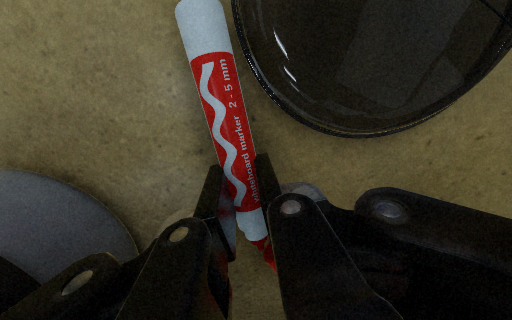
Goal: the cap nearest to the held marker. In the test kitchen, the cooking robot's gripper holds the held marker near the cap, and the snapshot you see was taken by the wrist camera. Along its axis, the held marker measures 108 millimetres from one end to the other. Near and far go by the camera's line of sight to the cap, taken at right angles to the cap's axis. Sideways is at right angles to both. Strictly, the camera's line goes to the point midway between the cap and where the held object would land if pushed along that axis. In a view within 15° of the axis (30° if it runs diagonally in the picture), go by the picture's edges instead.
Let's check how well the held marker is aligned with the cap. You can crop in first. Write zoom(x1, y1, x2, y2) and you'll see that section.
zoom(160, 160, 320, 320)
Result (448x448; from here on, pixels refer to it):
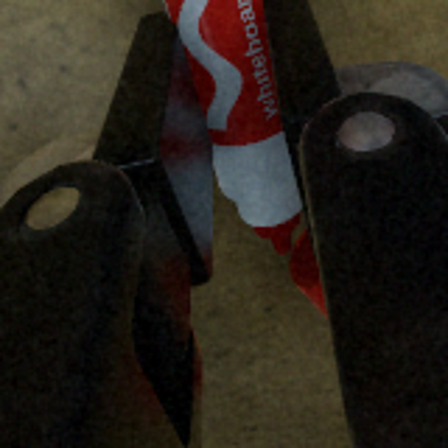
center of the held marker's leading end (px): (283, 247)
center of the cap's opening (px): (319, 248)
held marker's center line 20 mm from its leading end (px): (259, 154)
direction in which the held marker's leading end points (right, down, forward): [0.22, 0.95, 0.23]
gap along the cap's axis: 10.2 mm
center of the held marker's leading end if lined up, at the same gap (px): (288, 216)
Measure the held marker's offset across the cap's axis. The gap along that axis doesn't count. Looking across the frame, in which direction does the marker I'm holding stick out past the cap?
To the left.
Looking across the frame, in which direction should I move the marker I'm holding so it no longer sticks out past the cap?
To the right.
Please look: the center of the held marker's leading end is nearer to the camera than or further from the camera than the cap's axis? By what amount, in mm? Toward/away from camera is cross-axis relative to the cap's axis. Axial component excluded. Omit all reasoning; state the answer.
5.4 mm nearer
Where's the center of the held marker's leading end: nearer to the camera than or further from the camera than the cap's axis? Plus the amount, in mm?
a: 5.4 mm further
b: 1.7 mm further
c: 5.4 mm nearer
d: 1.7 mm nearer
c
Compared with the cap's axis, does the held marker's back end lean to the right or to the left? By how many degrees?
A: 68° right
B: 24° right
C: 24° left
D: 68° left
B
